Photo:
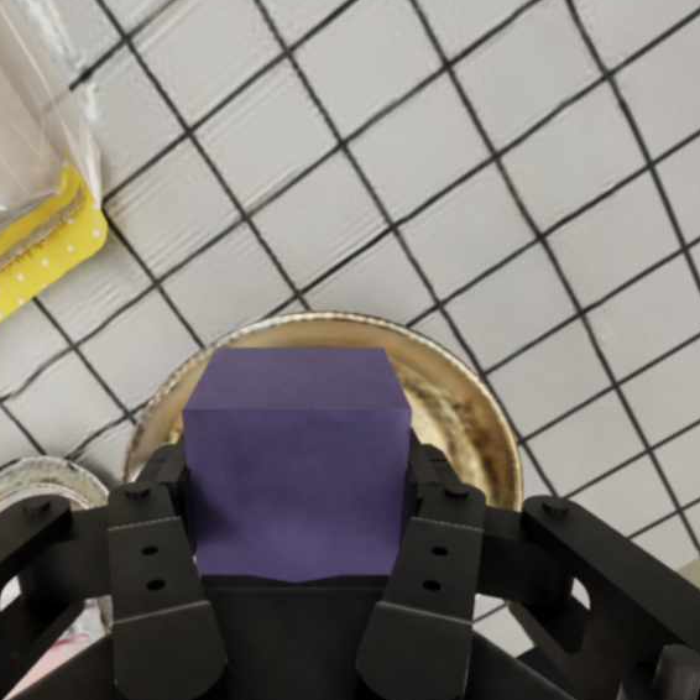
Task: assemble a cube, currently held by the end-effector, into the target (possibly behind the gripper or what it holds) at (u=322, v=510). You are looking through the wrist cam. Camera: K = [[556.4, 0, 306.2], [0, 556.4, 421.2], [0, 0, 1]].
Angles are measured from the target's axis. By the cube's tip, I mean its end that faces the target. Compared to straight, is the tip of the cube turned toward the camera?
Yes
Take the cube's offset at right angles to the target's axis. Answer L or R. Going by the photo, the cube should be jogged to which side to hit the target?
R
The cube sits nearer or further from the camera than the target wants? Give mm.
Nearer, 35 mm.
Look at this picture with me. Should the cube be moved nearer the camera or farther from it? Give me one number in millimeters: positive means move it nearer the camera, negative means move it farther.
-35 mm
